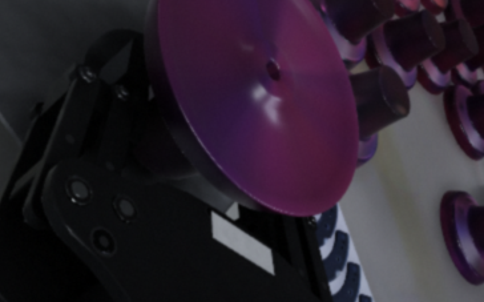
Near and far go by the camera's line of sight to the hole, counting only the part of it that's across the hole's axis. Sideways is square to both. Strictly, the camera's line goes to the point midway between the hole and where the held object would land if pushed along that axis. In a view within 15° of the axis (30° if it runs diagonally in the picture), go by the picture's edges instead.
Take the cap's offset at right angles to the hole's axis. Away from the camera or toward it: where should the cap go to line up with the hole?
Away from it

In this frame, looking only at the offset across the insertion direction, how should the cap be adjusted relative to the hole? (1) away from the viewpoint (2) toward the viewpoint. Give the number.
1

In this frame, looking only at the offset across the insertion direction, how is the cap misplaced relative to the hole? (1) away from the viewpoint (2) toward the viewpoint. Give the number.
2

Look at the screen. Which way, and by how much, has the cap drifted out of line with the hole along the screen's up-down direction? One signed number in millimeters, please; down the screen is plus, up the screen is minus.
+14.9 mm
